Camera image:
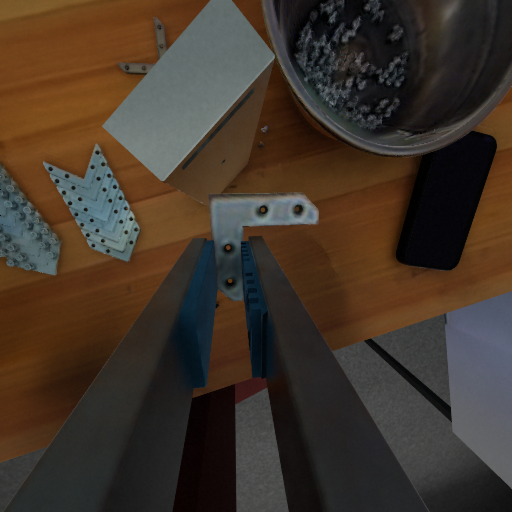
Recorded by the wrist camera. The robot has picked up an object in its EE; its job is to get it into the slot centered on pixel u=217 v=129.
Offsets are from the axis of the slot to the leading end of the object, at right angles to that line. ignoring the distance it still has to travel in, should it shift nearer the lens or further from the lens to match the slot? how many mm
further from the lens, 5.1 mm
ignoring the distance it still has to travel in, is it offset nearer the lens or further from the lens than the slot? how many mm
nearer the lens, 5.1 mm
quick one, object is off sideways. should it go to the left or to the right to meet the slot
to the right
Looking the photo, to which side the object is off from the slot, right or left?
Left
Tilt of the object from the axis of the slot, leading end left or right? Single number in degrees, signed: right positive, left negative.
-1
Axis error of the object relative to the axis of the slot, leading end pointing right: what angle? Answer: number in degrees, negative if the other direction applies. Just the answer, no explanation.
-1
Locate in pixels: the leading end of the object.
(208,194)
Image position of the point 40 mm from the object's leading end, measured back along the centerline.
(279,260)
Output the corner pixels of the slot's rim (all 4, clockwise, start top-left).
(255,85), (254,92), (183,170), (180,167)
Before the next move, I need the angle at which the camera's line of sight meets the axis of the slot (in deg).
72°
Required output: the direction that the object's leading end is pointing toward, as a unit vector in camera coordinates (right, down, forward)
[-0.72, -0.66, -0.21]
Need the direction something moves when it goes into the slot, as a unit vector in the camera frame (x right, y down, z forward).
[-0.71, -0.67, -0.21]
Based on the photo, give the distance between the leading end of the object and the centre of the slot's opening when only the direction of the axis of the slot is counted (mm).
13.7 mm
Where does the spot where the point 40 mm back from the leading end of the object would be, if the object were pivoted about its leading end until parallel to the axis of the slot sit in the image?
(278,261)
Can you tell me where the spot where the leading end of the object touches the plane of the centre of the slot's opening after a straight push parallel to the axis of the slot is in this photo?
(180,167)
